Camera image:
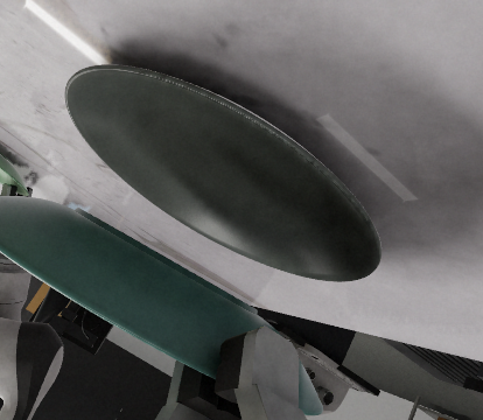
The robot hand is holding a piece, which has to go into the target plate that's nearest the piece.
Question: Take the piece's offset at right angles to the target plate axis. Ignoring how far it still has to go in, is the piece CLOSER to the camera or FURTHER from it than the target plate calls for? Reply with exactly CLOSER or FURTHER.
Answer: CLOSER
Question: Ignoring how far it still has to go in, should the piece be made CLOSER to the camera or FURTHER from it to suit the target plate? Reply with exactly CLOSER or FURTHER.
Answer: FURTHER
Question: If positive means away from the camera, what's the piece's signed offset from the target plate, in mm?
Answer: -16 mm
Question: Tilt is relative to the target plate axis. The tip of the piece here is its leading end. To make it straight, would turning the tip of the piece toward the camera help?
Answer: No
